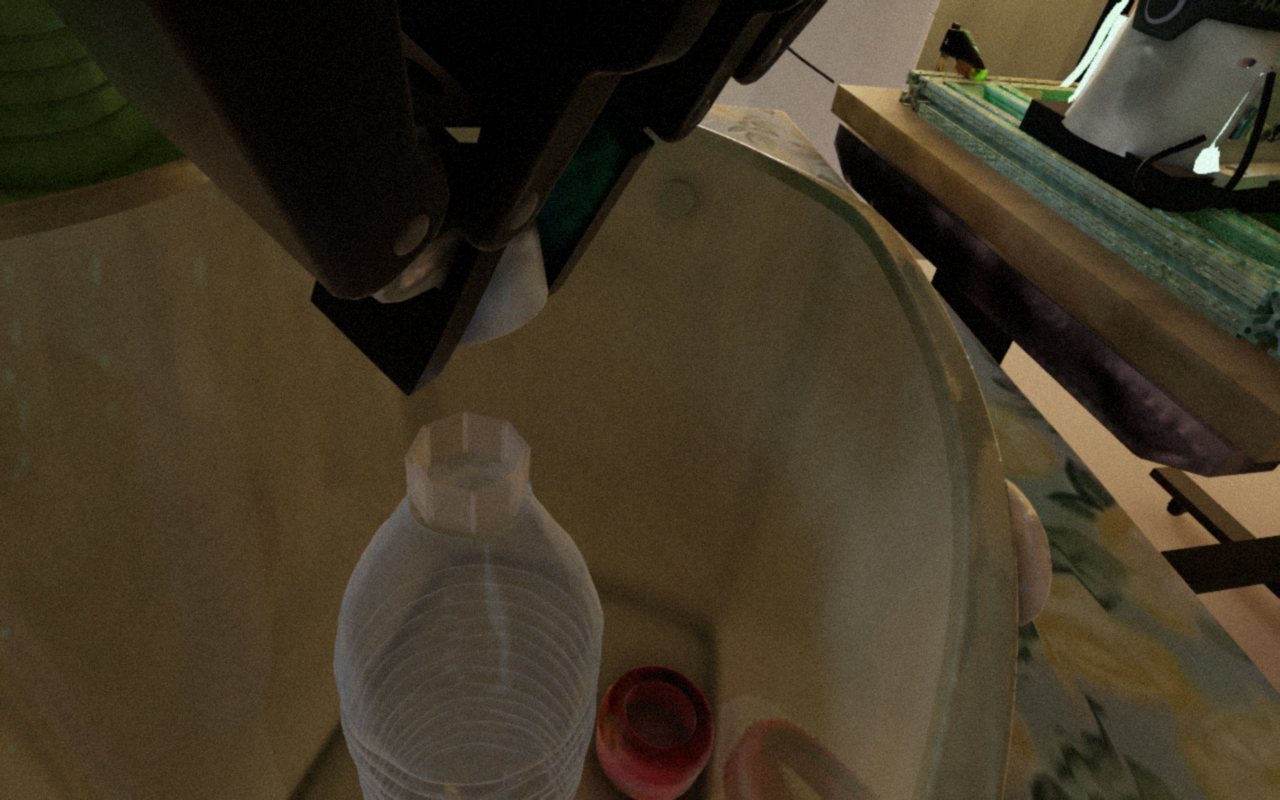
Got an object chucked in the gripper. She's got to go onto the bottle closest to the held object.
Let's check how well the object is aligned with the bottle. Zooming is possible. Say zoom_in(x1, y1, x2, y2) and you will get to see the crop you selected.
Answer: zoom_in(300, 200, 650, 550)
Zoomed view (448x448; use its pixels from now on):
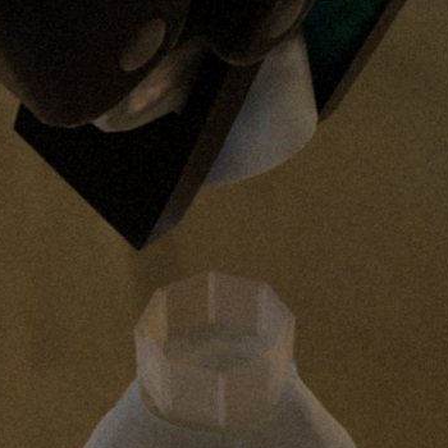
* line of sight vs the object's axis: 64°
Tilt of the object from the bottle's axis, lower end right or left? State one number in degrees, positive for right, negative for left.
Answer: 11
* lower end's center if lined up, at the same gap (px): [216, 151]
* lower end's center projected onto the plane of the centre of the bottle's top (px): [210, 308]
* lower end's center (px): [210, 138]
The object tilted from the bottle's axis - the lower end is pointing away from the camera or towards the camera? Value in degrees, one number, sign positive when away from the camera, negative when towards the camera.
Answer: -6
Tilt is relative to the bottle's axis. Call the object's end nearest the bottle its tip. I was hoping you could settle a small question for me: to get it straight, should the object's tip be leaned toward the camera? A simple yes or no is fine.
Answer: No
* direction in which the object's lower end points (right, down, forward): [0.06, 0.82, 0.57]
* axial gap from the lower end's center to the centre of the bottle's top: 30 mm
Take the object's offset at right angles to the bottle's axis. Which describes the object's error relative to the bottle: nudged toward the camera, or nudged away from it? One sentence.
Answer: It's nudged away from the camera.
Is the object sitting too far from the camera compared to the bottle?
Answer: Yes
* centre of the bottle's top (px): [216, 322]
